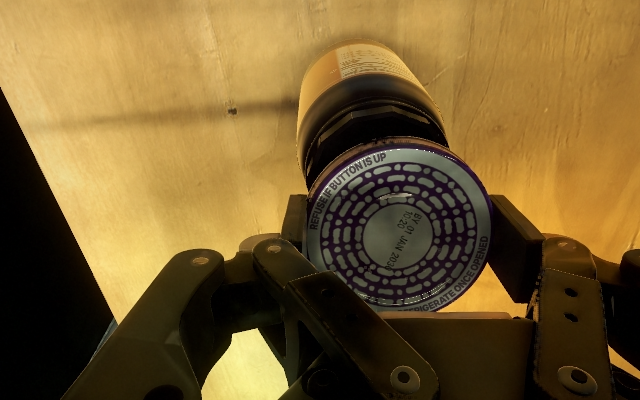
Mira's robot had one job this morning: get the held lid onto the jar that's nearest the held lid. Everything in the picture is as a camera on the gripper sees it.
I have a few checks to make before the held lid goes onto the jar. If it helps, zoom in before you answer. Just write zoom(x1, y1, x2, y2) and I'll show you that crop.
zoom(280, 10, 640, 370)
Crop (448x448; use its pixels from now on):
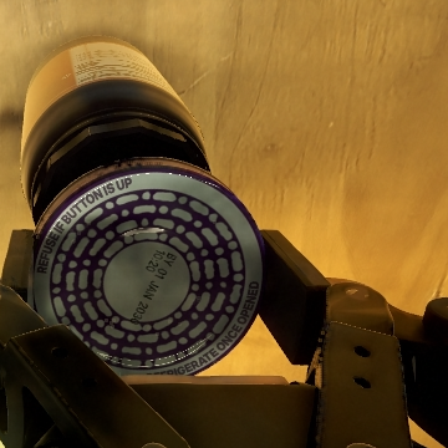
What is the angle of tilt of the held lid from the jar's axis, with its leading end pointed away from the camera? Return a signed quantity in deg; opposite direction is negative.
12
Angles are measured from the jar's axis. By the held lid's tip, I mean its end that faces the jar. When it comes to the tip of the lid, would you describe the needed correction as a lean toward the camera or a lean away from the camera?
Toward
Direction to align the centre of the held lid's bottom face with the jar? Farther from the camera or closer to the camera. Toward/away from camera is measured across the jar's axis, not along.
closer
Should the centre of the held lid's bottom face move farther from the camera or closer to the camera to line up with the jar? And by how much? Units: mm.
5 mm closer
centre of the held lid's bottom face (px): [141, 271]
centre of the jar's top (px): [124, 214]
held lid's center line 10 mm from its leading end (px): [147, 285]
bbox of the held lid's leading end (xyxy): [26, 156, 258, 372]
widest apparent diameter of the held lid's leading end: 234 px
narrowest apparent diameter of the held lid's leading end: 213 px
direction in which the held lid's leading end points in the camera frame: [0.00, -0.31, 0.95]
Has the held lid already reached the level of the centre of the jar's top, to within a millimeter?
no
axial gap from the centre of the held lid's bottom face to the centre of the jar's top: 27 mm
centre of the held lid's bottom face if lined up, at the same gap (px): [137, 258]
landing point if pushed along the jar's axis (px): [128, 226]
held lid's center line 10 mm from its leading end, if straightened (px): [147, 291]
